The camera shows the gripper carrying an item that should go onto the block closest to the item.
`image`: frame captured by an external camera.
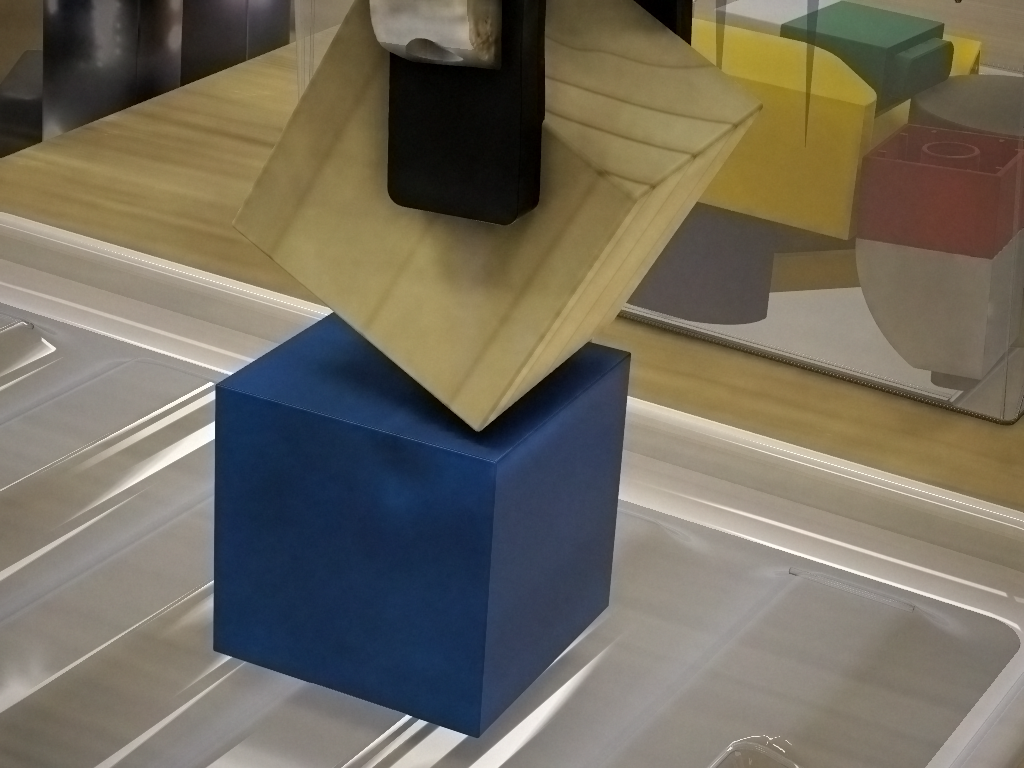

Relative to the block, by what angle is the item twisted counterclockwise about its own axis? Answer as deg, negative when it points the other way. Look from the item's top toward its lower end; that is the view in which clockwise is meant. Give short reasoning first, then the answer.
Across its lower end, its midline runs from (311, 179) to (548, 375)
Matched to the block, that would run from (312, 178) to (548, 375)
So it's rolled about 0°
Final answer: 0
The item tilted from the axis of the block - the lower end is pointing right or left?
Left
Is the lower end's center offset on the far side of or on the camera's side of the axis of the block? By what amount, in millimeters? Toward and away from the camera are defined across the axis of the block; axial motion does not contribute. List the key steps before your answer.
Lower end at (429, 276), block at (429, 367)
Gap along the axis ≈ 15.9 mm
Pushed straight on, it lands at (424, 363)
Its miss has a component of 3.3 px away from the camera
Scale that way ≈ 2.4 px/mm
Offset = 3.3 / 2.4 = 1.4 mm
Final answer: Far side, 1.4 mm
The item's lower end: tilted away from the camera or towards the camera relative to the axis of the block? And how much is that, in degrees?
Away, 15°
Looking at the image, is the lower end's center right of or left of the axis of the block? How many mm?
Left, 0.8 mm
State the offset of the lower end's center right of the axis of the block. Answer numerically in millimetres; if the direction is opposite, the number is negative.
-0.8
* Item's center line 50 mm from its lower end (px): (572, 47)
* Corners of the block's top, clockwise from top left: (212, 384), (371, 285), (634, 351), (497, 463)
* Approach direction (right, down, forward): [-0.06, 0.91, 0.41]
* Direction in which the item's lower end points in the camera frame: [-0.46, 0.68, 0.57]
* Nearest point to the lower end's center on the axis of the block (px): (433, 279)
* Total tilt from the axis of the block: 28°
